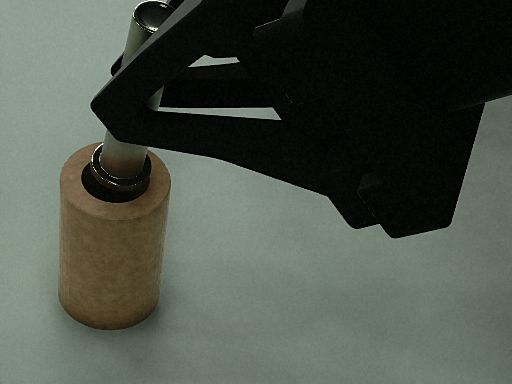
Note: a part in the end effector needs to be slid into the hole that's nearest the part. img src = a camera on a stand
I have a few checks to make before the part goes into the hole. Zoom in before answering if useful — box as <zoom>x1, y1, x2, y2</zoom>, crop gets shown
<zoom>40, 80, 200, 240</zoom>
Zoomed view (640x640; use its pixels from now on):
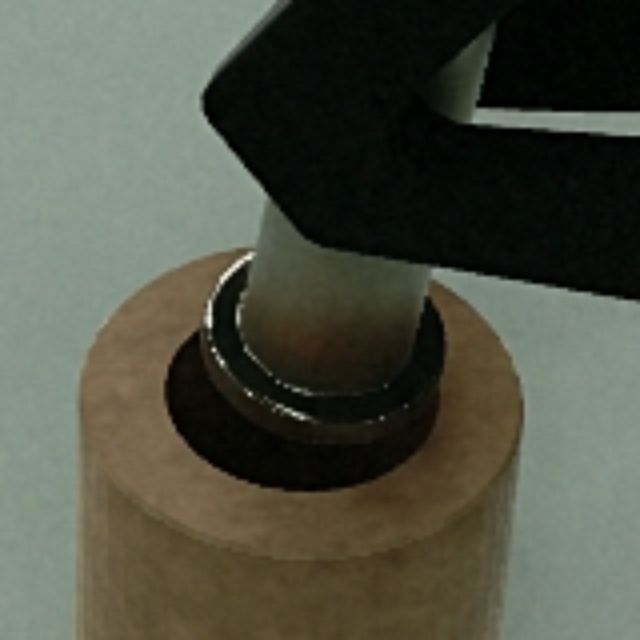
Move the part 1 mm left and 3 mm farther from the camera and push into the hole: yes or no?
No. That move goes the wrong way. Swing the part's top 7° left and 5° farther from the camera, pivoting on its bottom. Shift the part 1 mm left and 3 mm closer to the camera. Then slide it straight in.
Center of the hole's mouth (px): [302, 393]
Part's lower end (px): [320, 354]
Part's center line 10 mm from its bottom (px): [342, 266]
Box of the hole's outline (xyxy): [165, 299, 439, 491]
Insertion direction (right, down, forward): [-0.11, 0.70, 0.70]
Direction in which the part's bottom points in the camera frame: [-0.23, 0.62, 0.75]
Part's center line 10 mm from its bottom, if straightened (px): [326, 255]
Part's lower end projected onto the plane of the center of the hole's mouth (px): [319, 368]
